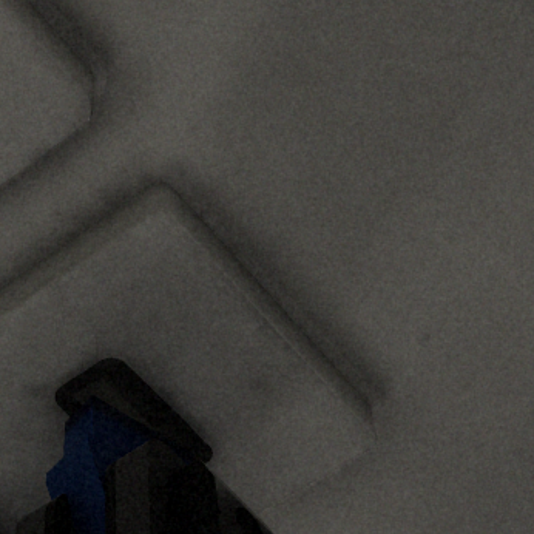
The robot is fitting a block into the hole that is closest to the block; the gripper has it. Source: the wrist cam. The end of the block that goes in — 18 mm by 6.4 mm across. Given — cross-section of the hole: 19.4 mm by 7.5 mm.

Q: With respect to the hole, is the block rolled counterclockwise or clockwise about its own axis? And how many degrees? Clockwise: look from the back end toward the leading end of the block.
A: Counterclockwise, 14°
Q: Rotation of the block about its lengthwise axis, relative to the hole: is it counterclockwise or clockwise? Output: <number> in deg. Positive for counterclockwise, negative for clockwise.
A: 14
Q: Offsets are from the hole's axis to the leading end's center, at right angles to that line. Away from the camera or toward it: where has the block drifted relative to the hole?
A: Away from it
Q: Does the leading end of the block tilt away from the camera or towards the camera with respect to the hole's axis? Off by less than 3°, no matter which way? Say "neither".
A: neither
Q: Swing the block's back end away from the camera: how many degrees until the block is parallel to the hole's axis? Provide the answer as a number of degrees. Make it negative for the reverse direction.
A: 0
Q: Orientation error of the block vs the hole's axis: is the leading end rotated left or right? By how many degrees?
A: 0°
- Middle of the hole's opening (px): (135, 426)
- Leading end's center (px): (129, 438)
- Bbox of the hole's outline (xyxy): [70, 370, 198, 478]
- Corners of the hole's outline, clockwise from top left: (70, 397), (112, 370), (198, 453), (156, 478)
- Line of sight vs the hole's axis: 40°
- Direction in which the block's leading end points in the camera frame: [-0.03, -0.59, 0.80]
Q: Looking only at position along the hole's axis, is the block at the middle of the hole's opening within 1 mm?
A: Yes
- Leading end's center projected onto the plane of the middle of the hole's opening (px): (129, 436)
